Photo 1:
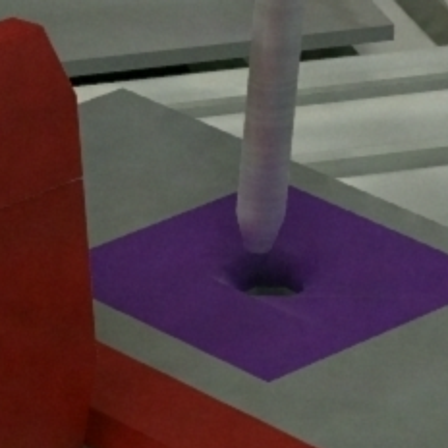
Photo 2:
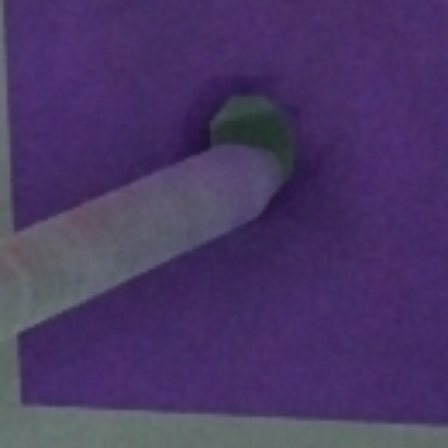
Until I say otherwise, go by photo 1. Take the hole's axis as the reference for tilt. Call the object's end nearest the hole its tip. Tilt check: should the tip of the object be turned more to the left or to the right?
right

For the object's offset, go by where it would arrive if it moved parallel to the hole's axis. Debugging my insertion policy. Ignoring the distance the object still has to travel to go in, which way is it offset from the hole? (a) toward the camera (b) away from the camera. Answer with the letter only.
b

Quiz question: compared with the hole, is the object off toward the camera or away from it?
Away from it

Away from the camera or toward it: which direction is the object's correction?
Toward the camera.

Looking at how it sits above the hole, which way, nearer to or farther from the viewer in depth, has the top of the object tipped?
Away from the viewer

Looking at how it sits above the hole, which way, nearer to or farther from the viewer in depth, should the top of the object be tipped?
Toward the viewer

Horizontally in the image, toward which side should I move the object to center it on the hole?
The right.

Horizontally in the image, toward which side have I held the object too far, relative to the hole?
The left.
